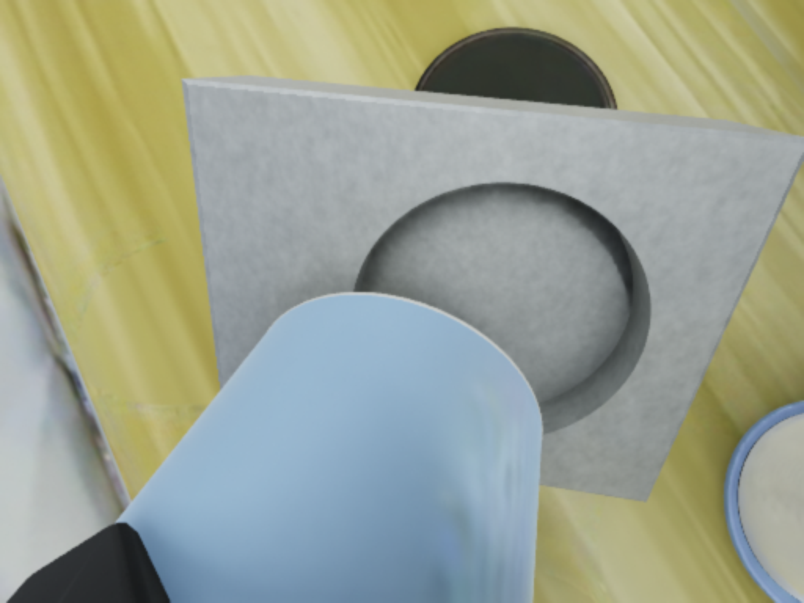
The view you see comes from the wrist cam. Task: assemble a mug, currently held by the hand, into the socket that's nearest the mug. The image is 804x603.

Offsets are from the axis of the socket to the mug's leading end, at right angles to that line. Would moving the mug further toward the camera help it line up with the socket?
Yes
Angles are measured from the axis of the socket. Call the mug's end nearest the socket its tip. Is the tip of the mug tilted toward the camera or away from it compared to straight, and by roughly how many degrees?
Toward the camera, 9°
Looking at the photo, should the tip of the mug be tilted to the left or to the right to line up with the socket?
To the left.
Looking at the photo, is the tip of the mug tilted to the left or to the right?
To the right.
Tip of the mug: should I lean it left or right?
Left.
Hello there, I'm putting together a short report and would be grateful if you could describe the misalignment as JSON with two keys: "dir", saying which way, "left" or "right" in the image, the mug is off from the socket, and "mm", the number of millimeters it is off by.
{"dir": "left", "mm": 26.1}
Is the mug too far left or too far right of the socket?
left
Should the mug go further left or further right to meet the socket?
right
